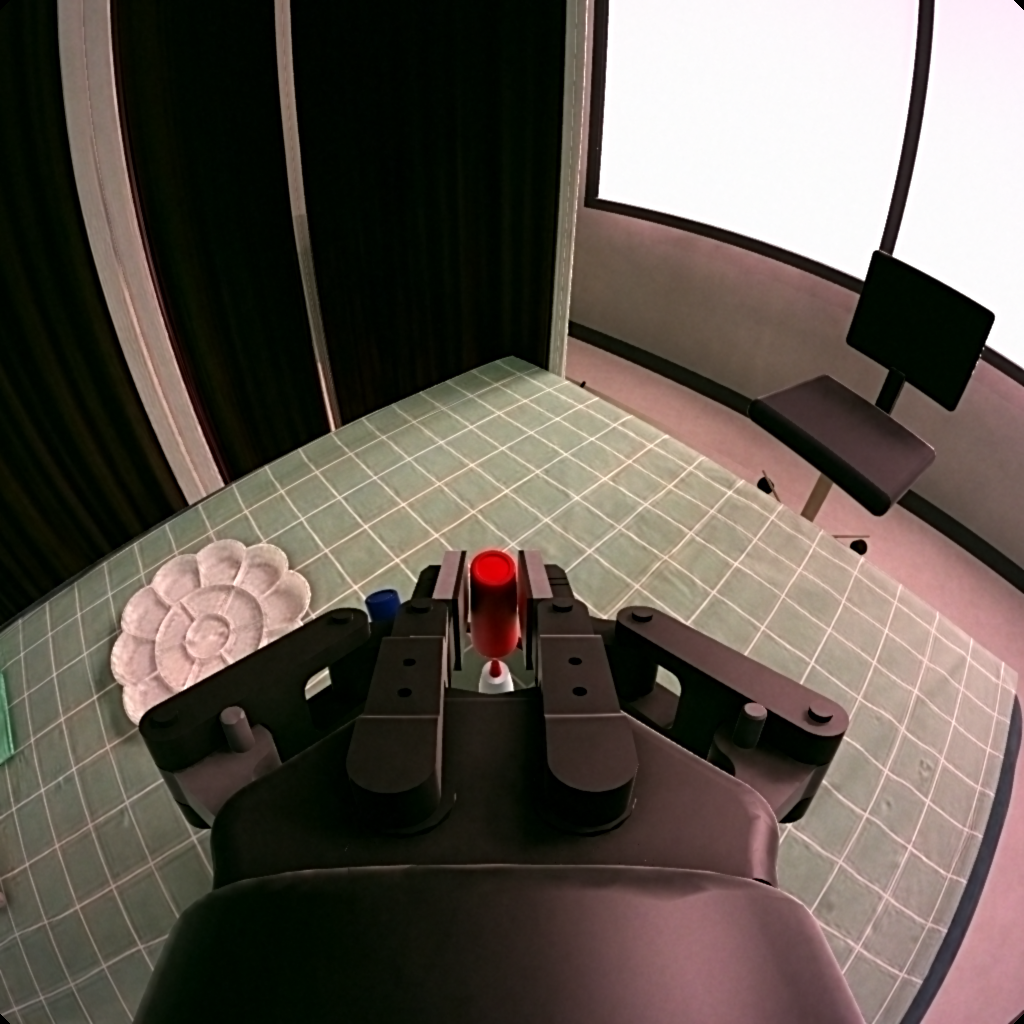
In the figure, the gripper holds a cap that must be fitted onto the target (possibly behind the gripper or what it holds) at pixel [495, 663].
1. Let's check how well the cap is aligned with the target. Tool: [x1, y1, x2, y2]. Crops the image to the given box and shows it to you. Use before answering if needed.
[440, 580, 560, 700]
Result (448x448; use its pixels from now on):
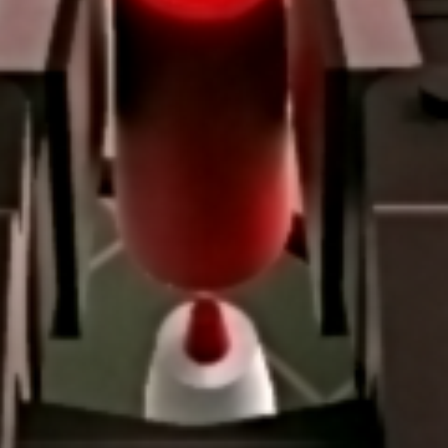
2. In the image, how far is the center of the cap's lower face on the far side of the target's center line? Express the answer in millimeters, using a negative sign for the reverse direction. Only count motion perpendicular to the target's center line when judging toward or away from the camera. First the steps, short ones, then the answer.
Lower end at x=203, y=213, target at x=206, y=311
Gap along the axis ≈ 5.1 mm
Pushed straight on, it lands at x=204, y=239
Its miss has a component of 72.1 px away from the camera
Scale that way ≈ 8.79 px/mm
Offset = 72.1 / 8.79 = 8.2 mm
So: 8.2
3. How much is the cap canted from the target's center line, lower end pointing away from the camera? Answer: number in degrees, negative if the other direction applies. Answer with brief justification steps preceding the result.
If it were straight, the cap would be seen about 31° from end-on
It's seen about 27° from end-on
Its top leans 31 - 27 = 4° towards the camera, so its lower end points away from the camera
So: 4
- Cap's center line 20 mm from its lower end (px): x=200, y=110
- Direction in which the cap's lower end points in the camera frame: [-0.02, 0.66, 0.75]
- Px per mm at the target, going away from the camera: 9.0
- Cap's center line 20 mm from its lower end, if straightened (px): x=199, y=96
